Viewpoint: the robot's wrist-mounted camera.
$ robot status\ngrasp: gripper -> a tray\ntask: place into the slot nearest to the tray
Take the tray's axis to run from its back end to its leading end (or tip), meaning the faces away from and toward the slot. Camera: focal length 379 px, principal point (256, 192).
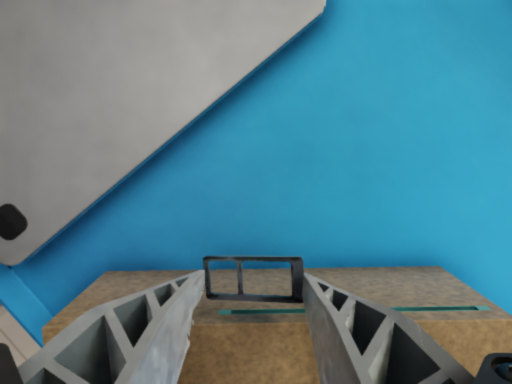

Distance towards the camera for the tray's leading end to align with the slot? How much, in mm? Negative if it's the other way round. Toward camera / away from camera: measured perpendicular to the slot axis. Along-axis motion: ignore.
-6.5
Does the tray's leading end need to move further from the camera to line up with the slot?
Yes
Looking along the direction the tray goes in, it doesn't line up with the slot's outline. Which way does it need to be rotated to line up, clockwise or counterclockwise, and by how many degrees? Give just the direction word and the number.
counterclockwise 7.8
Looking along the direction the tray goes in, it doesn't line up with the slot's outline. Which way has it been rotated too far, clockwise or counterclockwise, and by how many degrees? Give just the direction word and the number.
clockwise 7.8
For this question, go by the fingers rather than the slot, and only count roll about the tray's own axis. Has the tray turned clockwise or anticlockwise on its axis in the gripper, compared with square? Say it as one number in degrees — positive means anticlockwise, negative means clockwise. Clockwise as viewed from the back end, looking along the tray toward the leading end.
-6.6
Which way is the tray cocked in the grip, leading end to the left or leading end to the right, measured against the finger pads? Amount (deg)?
Right, 2.1 deg
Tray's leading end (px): (254, 300)
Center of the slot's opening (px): (279, 311)
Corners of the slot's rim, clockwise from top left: (231, 310), (328, 308), (329, 312), (230, 313)
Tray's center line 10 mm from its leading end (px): (254, 269)
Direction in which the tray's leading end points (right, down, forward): [0.01, 0.99, 0.12]
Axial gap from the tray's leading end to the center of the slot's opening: 6.5 mm
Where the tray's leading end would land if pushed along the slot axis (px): (255, 320)
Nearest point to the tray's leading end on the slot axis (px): (279, 292)
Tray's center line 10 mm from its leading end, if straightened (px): (254, 269)
